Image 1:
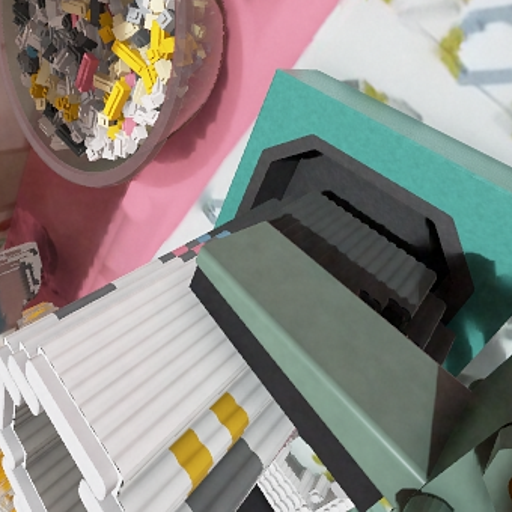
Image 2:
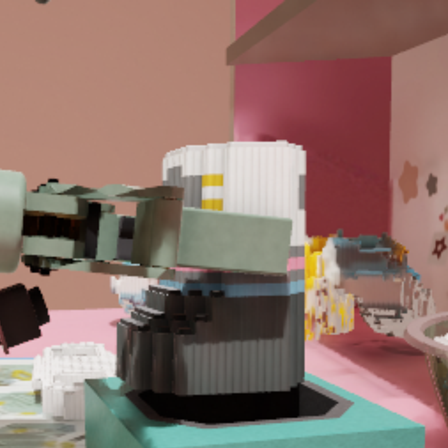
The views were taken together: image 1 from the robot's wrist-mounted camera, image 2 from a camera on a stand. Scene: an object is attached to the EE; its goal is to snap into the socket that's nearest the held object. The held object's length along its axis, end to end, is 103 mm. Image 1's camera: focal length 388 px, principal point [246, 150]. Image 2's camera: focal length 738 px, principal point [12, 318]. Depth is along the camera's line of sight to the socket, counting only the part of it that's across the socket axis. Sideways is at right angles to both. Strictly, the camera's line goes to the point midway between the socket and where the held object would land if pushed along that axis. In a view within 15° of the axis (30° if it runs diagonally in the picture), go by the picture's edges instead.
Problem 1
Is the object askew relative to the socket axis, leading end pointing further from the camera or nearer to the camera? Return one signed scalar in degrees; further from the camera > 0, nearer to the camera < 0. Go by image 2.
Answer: -3
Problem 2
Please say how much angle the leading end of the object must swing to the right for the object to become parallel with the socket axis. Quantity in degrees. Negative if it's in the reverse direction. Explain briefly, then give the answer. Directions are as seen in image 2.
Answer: Leading end at [206, 378]
50 mm back along its center line: [207, 270]
If it were straight, that would be at [206, 270]
The difference has a component of 1.0 px to the right
At about 2.29 px/mm, that's 1.0 / 2.29 = 0.4 mm
Its rear end leans asin(0.4 / 50) = 0° that way
Final answer: 0
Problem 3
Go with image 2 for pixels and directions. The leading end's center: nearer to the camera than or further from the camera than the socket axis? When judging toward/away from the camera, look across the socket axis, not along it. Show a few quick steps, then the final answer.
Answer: Image 2: leading end at [206, 378], socket at [234, 398]
Image 1: leading end at [333, 290], socket at [331, 249]
Let g be the gap along the axis, d the offset away from image 2's camera, and s the offset to the right in image 2
s ≈ -12.2 mm
In image 2 it looks 8.5 mm out along the axis: 0.96 g + 0.28 d + 0.01 s = 8.5
In image 1 it looks 9.6 mm out along the axis: 0.54 g + 0.84 d - 0.1 s = 9.6
Solving: g = 7.5 mm, d = 5.2 mm
Final answer: further
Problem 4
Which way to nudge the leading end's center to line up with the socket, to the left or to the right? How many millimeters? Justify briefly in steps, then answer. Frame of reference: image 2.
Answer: Leading end at [206, 378], socket at [234, 398]
Gap along the axis ≈ 7.4 mm
Pushed straight in, it lands at [206, 394]
Its miss has a component of 27.8 px to the left
Scale that way ≈ 2.28 px/mm
Offset = 27.8 / 2.28 = 12.2 mm
Final answer: 12.2 mm right
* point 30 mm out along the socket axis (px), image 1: [295, 281]
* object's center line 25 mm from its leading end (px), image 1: [300, 324]
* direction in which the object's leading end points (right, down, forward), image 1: [0.62, -0.18, 0.77]
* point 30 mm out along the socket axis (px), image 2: [234, 333]
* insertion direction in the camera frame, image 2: [0.04, 0.98, 0.17]
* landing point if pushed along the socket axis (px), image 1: [341, 282]
